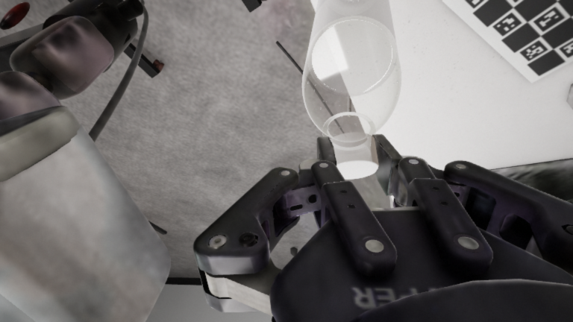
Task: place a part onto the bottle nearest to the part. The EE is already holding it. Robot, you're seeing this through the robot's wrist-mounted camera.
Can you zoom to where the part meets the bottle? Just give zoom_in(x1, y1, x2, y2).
zoom_in(290, 90, 410, 210)
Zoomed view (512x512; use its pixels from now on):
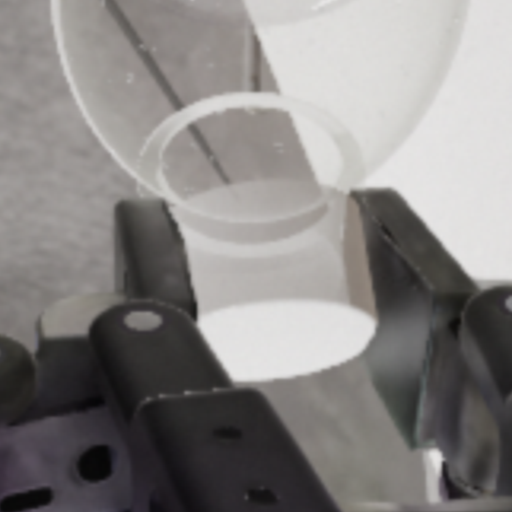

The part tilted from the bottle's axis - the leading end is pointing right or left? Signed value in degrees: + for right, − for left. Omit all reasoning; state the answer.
-7

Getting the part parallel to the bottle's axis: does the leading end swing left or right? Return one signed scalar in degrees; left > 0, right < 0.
-7

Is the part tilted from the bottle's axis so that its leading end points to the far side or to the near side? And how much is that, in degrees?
near side, 16 degrees

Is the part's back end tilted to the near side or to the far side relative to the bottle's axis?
far side

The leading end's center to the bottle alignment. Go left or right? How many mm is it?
left, 1 mm

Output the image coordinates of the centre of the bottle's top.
[248, 186]

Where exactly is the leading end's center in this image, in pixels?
[254, 230]

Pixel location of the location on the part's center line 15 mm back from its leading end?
[266, 326]

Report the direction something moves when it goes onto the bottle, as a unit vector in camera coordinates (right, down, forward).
[0.16, -0.77, 0.61]

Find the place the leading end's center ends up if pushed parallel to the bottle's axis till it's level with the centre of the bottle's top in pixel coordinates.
[255, 186]

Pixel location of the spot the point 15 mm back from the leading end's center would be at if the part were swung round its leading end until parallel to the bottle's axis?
[252, 311]

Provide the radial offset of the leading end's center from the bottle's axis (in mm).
1 mm
